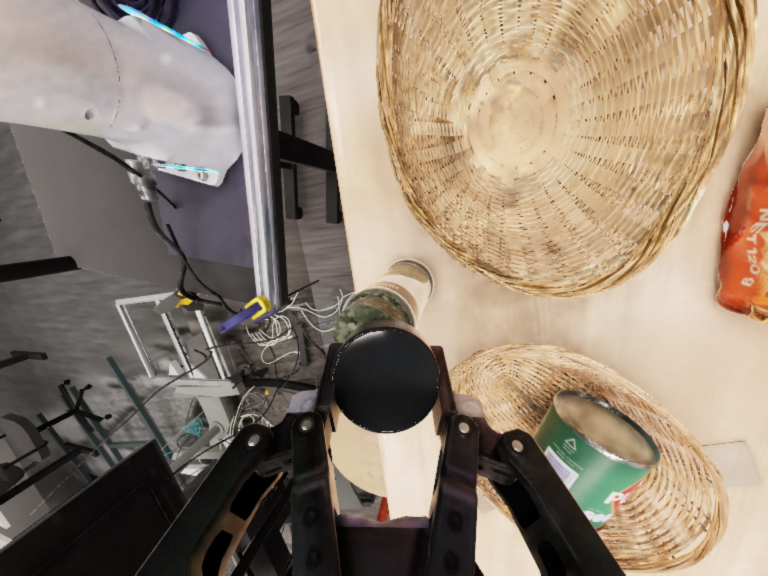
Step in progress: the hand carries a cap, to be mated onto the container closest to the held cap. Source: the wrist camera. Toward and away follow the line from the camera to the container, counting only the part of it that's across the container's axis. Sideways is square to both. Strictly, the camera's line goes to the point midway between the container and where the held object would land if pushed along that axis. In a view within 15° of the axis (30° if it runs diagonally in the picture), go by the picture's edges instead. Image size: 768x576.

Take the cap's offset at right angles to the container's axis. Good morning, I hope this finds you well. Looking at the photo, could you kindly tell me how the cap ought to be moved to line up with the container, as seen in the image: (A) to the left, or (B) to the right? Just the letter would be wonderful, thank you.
A
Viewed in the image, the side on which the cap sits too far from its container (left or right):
Right
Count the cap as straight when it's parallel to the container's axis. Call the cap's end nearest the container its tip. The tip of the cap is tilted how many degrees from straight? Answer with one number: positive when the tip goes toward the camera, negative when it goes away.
-19°
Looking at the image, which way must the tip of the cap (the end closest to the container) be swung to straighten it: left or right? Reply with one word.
right
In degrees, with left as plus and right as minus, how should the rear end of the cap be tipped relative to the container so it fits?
+7°
